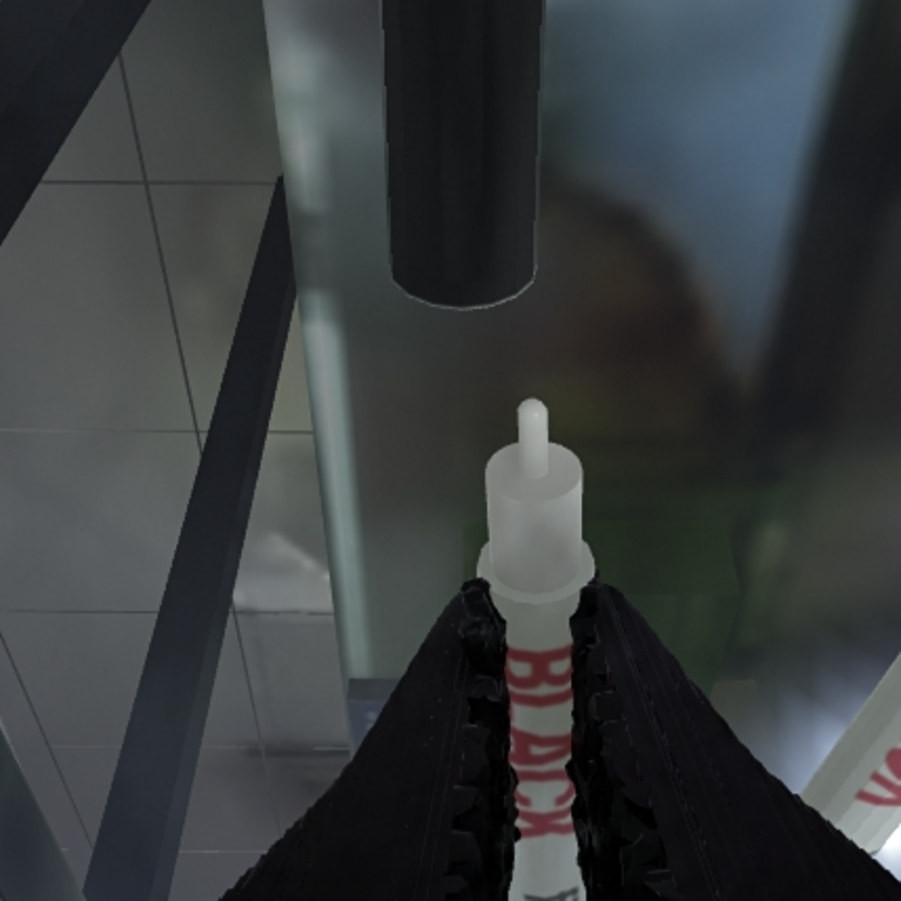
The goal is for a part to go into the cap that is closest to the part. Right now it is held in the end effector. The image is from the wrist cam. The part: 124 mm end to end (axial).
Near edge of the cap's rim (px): (460,306)

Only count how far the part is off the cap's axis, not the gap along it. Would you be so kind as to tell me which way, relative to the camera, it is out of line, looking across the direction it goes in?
Toward the camera

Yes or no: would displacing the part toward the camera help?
No
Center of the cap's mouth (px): (462,269)
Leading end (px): (532,401)
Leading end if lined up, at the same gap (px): (463,371)

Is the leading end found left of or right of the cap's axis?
Right

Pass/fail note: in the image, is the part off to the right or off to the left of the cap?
Off to the right
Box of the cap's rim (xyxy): [400, 236, 524, 305]

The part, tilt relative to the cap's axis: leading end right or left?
Left

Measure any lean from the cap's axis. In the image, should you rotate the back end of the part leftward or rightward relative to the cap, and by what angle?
Leftward, 3°
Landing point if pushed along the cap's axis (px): (537,298)
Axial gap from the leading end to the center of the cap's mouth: 9.3 mm
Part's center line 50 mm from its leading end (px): (542,808)

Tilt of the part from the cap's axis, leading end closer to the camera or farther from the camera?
Farther

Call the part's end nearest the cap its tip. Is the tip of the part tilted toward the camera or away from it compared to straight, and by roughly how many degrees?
Away from the camera, 5°
